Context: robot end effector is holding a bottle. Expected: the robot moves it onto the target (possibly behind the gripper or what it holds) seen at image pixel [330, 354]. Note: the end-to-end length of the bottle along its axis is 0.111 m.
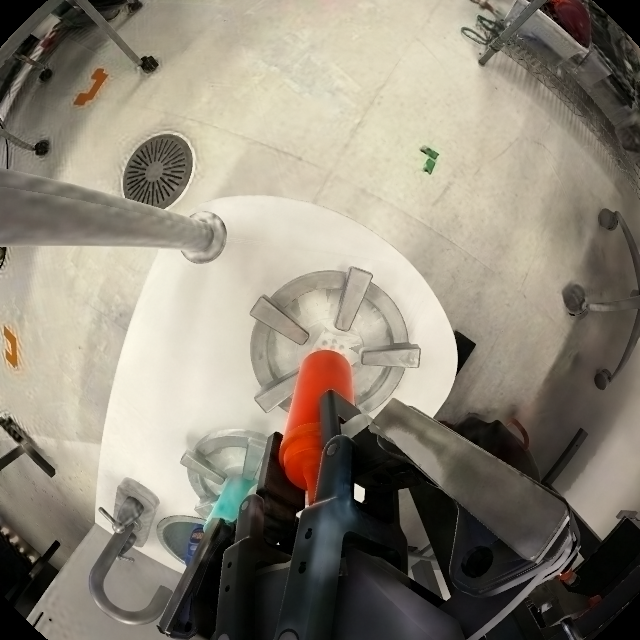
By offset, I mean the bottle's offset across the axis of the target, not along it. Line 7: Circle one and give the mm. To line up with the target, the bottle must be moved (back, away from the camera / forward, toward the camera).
Forward, toward the camera, 1.9 mm
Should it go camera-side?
Yes.
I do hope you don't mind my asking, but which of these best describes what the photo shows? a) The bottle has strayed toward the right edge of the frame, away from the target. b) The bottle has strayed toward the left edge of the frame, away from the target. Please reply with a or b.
b
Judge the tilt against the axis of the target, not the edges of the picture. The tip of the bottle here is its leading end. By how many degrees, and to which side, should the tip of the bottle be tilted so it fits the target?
3° to the left
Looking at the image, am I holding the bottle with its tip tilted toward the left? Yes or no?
No
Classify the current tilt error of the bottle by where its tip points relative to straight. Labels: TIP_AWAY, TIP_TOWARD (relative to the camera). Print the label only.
TIP_TOWARD
